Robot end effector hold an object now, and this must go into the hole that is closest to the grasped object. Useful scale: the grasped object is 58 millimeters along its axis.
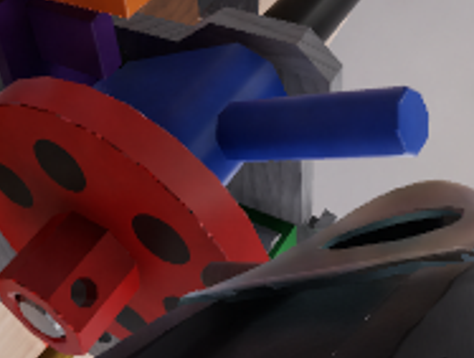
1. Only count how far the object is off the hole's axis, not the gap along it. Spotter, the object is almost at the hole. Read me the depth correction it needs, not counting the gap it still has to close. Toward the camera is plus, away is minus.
+7.1 mm
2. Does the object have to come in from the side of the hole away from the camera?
Yes
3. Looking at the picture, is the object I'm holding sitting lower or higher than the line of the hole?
higher
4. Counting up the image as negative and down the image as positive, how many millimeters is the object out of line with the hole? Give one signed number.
-1.3 mm
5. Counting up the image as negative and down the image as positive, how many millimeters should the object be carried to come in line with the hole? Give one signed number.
+1.3 mm
